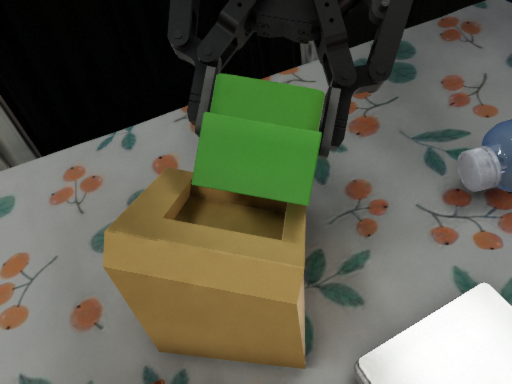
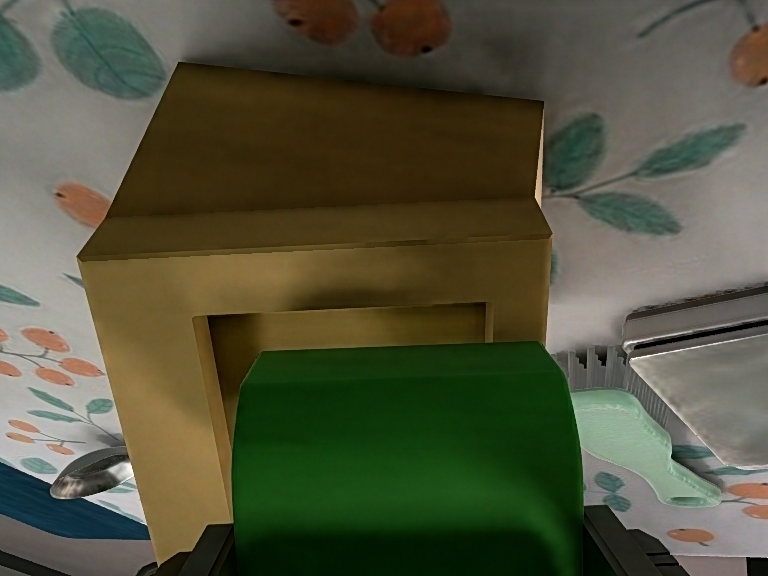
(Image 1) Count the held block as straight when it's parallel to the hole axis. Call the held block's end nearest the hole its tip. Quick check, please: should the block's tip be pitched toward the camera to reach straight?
No
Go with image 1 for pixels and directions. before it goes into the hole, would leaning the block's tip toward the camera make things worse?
yes
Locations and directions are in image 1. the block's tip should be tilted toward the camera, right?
no
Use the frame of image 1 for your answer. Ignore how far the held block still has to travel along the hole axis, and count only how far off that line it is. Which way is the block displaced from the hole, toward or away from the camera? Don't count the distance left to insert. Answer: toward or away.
toward
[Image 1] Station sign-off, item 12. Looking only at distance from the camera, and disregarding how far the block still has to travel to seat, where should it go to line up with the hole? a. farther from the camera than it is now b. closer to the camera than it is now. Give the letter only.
a
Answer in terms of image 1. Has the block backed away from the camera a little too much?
No
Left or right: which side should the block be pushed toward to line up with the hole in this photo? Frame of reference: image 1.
left
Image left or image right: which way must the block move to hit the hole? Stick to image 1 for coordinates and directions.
Image left
